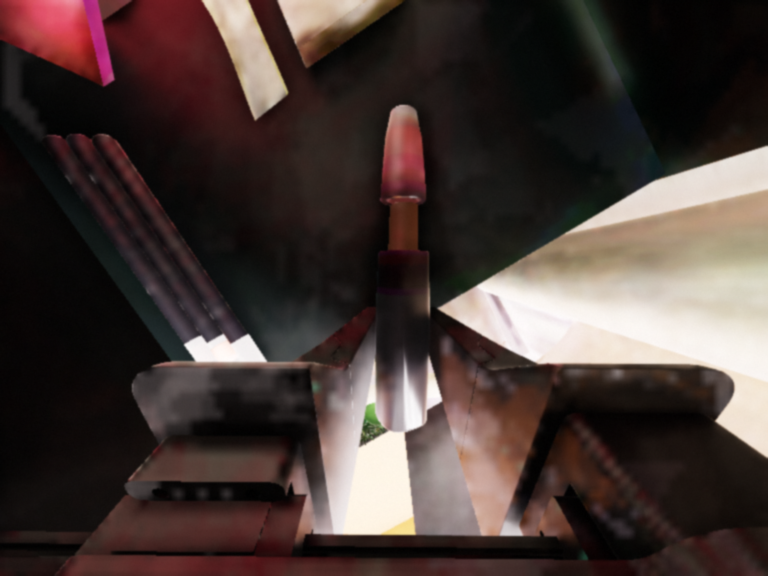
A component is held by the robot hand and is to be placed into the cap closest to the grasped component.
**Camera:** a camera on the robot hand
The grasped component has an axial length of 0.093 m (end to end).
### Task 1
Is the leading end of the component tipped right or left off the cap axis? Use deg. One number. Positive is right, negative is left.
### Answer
0

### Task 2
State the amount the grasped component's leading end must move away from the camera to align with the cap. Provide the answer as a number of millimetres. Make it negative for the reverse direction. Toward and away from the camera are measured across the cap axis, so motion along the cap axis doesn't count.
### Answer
+2

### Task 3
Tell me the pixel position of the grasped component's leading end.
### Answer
(403,204)

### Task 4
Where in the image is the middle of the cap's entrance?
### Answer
(403,201)

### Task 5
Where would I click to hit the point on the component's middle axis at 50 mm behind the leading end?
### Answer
(402,323)

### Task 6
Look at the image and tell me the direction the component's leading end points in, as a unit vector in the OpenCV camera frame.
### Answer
[0.01, -1.00, -0.08]

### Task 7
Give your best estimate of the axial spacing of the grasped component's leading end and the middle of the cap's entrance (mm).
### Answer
2 mm

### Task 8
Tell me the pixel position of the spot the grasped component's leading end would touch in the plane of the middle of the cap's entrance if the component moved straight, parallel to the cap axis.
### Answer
(403,200)

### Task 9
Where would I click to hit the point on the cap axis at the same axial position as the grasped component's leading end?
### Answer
(403,205)

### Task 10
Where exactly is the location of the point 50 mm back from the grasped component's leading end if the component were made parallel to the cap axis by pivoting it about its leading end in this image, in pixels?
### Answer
(402,323)

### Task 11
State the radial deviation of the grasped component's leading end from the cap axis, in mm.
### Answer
2 mm
